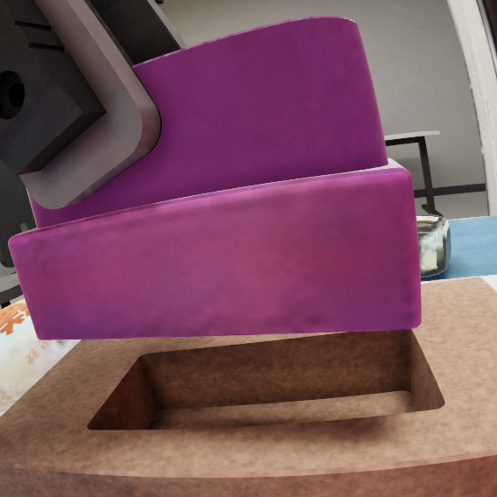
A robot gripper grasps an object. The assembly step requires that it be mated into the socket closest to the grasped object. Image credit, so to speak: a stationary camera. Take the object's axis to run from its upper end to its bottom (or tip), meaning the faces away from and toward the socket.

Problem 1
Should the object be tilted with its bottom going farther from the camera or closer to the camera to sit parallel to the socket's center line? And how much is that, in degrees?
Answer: 1° farther

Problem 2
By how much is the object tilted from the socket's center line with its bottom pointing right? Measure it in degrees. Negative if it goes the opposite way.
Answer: -1

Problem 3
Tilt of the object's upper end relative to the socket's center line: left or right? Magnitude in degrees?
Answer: 1° right

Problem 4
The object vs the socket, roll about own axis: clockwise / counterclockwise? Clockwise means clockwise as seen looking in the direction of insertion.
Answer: Clockwise

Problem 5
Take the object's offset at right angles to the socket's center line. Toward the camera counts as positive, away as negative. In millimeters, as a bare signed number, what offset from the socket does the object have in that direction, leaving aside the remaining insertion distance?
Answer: 2.6

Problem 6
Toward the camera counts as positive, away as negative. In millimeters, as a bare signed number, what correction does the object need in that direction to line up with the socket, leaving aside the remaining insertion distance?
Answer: -2.6

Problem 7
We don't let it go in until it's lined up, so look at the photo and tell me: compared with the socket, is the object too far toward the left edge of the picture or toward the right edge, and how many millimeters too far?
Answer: Toward the left edge, 3.9 mm

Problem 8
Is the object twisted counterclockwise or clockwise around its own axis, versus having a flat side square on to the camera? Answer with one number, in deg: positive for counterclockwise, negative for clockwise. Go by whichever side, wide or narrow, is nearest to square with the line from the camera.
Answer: -22
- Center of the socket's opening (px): (262, 376)
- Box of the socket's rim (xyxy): [83, 324, 447, 430]
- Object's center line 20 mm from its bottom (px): (202, 184)
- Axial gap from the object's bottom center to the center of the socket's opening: 17.6 mm
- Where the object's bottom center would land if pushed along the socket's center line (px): (243, 387)
